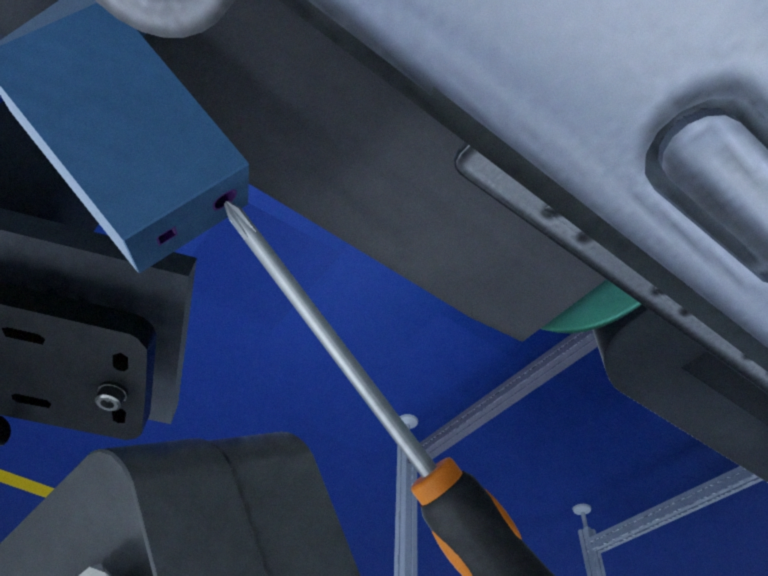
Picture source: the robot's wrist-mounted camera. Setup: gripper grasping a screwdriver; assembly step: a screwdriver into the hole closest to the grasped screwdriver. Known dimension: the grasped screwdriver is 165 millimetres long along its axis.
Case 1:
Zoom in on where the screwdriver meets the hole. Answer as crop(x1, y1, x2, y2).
crop(190, 170, 320, 300)
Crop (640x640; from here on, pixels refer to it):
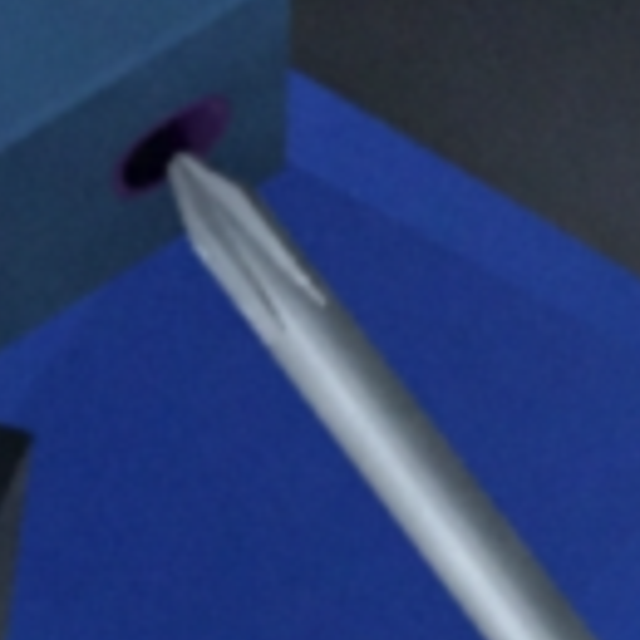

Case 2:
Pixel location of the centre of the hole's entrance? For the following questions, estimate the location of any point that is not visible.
(171, 147)

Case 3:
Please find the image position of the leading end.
(180, 160)

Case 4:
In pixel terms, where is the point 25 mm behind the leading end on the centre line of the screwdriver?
(476, 553)

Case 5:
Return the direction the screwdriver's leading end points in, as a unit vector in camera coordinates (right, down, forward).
[-0.61, -0.78, 0.15]

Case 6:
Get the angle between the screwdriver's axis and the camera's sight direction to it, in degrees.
67 deg

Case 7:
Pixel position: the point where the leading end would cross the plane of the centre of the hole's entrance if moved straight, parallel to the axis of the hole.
(167, 144)

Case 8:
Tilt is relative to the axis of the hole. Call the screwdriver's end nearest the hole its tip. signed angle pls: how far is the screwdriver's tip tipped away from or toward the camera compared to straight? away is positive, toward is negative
+2°

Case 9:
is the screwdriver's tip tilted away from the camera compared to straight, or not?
yes

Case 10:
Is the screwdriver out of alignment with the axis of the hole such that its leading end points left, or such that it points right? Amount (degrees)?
right, 2 deg
